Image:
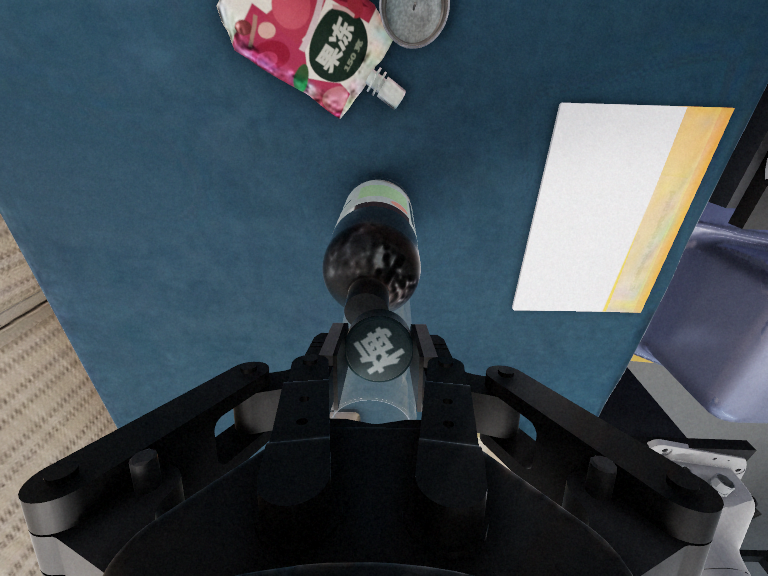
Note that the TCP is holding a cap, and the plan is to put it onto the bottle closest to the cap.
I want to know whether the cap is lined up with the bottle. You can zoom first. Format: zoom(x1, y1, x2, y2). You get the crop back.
zoom(310, 260, 450, 400)
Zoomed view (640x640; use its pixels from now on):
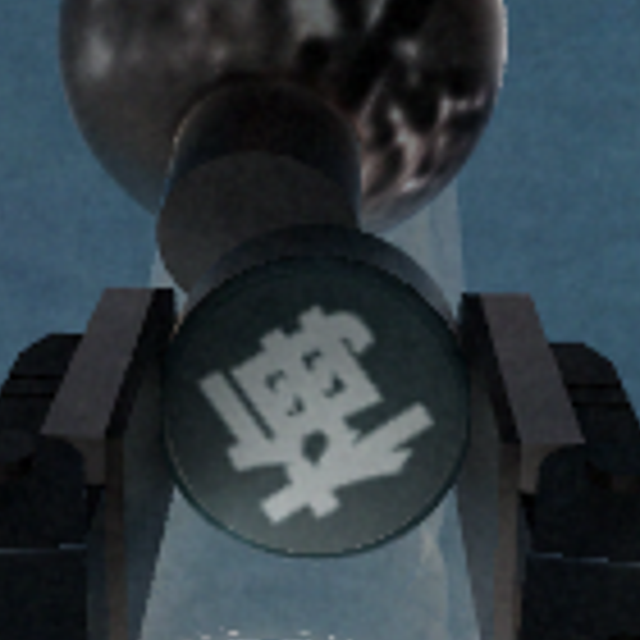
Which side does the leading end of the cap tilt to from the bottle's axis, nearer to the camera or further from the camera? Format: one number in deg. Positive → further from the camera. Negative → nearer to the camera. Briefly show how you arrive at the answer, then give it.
If it were straight, the cap would be seen about 39° from end-on
It's seen about 18° from end-on
Its tail end leans 39 - 18 = 21° nearer to the camera, so its leading end points further from the camera
=> +21
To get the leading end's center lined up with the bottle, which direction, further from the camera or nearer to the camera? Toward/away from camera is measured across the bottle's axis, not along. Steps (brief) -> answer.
Leading end at (316, 365), bottle at (258, 239)
Gap along the axis ≈ 27.5 mm
Pushed straight on, it lands at (324, 216)
Its miss has a component of 28.4 px nearer to the camera
Scale that way ≈ 7.11 px/mm
Offset = 28.4 / 7.11 = 4.0 mm
=> Further
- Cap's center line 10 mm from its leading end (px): (315, 398)
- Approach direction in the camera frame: [0.02, -0.50, 0.86]
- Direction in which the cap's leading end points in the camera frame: [0.00, -0.16, 0.99]
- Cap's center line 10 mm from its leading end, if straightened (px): (313, 431)
